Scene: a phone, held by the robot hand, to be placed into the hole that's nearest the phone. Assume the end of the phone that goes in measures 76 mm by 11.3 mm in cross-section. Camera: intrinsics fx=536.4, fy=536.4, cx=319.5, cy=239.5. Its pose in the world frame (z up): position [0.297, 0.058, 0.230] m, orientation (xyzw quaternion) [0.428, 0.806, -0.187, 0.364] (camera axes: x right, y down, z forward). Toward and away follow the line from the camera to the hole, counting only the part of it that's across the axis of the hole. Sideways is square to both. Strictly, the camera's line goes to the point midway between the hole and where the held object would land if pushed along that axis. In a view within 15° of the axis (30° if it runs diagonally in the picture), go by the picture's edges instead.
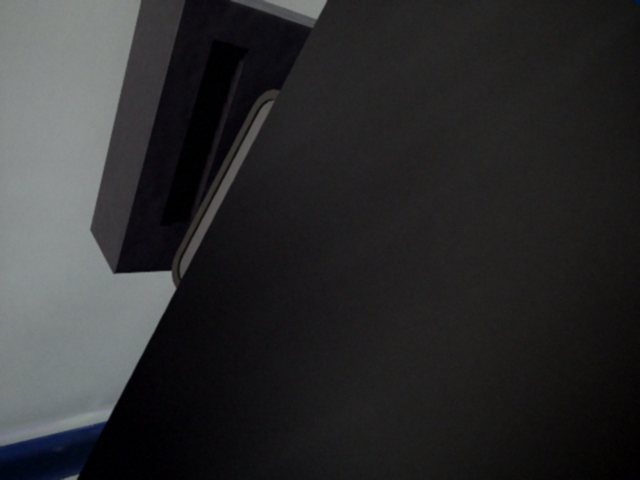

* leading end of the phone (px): (225, 186)
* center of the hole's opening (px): (201, 142)
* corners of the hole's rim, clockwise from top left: (213, 39), (248, 49), (192, 226), (159, 225)
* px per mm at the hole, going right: 2.5
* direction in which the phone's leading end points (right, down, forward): [-0.60, -0.51, 0.62]
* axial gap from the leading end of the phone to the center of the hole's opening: 35.1 mm
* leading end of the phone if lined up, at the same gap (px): (242, 186)
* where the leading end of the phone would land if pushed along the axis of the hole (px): (185, 141)

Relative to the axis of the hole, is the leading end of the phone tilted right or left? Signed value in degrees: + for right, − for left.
-4.0

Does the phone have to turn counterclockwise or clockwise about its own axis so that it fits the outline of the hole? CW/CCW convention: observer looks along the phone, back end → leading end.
counterclockwise

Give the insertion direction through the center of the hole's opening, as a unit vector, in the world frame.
[0.00, -1.00, 0.00]

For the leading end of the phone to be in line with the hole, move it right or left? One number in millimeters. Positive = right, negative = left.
4.4

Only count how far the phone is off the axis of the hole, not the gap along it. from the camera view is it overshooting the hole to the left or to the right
to the left

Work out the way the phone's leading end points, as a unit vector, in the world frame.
[0.06, -1.00, 0.03]

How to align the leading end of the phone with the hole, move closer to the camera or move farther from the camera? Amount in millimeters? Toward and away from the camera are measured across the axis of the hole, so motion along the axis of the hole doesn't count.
farther, 5.5 mm

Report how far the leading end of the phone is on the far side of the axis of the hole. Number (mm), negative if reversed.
-5.5

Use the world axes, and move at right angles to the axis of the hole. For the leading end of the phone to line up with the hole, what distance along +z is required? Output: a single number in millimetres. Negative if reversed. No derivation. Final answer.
-7.0

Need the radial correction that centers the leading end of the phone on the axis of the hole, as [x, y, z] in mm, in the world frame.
[-0.3, 0.0, -7.0]

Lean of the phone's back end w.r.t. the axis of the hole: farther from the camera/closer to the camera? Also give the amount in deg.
closer, 0.8 deg
